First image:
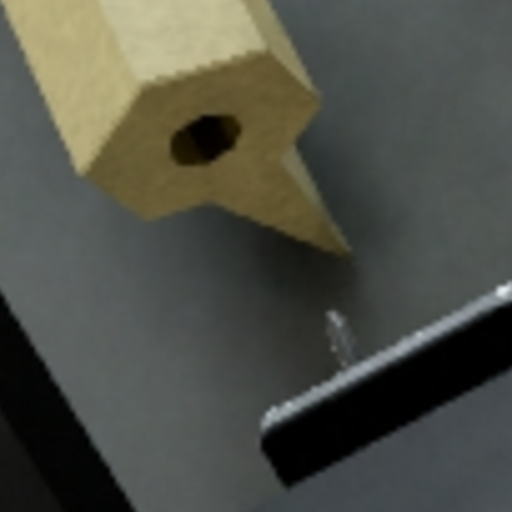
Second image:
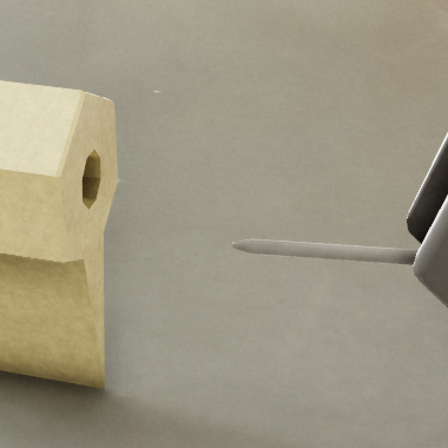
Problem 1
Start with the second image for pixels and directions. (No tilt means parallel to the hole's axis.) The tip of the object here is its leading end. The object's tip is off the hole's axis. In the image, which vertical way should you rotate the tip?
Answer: Up

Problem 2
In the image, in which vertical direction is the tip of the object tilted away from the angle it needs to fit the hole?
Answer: Down

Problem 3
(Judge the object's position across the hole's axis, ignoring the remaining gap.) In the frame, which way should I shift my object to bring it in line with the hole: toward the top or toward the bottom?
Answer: top

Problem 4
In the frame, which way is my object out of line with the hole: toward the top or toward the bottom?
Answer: bottom

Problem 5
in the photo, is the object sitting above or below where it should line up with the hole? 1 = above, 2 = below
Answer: 2

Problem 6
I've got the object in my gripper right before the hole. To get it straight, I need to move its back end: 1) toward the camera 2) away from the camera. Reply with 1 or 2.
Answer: 2

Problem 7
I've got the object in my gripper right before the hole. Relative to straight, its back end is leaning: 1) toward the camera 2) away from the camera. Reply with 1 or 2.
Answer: 1

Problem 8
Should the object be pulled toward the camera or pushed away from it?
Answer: pulled

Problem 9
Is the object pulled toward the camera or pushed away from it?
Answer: pushed
